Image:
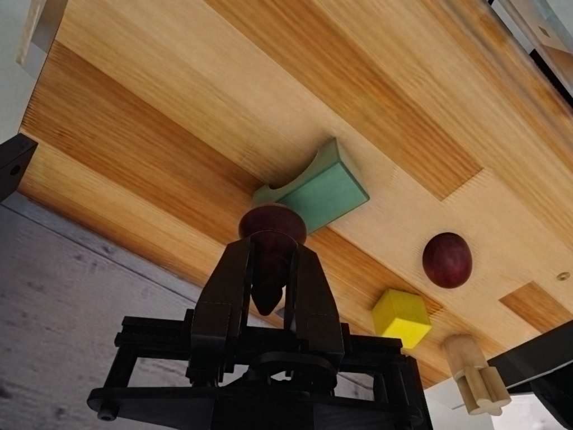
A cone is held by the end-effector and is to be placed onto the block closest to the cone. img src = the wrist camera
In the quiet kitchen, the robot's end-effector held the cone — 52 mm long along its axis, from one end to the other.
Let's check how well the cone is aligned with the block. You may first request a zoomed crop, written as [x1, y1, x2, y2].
[70, 30, 420, 380]
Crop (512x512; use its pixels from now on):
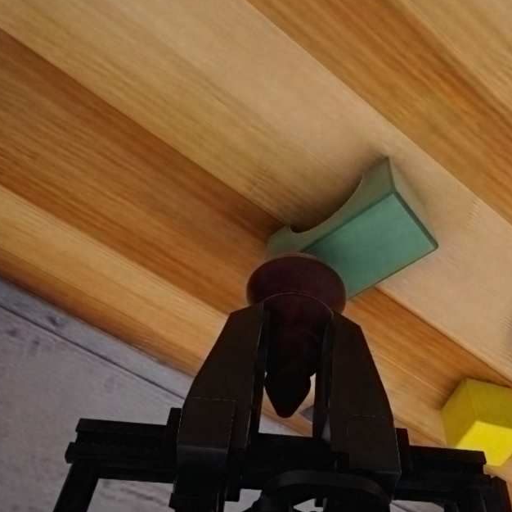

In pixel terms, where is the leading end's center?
(297, 283)

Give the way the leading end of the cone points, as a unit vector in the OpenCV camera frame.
[0.04, -0.68, 0.73]

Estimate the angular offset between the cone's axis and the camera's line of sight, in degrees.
44

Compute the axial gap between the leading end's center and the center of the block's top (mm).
12.5

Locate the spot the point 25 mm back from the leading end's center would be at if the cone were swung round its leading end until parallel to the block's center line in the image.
(292, 332)

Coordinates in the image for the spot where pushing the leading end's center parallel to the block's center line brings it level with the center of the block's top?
(299, 262)

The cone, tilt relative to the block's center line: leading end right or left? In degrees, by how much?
1° right

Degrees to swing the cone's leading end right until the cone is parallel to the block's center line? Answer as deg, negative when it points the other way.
-1

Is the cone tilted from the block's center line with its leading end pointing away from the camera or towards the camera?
towards

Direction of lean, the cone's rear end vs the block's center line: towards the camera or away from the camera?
away
